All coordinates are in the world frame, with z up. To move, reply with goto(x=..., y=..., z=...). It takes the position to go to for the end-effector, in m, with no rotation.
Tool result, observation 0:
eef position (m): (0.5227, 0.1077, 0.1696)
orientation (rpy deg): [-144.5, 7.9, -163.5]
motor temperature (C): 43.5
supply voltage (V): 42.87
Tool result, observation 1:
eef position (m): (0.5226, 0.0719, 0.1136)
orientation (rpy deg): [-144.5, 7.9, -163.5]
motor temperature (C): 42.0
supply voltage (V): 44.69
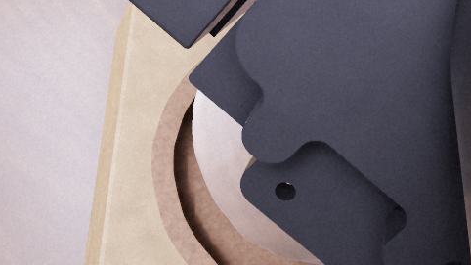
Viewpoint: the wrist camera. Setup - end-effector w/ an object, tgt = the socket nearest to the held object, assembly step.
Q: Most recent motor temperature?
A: 42.0 C
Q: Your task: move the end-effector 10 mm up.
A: goto(x=0.5226, y=0.0719, z=0.1236)
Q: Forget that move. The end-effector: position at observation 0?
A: (0.5227, 0.1077, 0.1696)
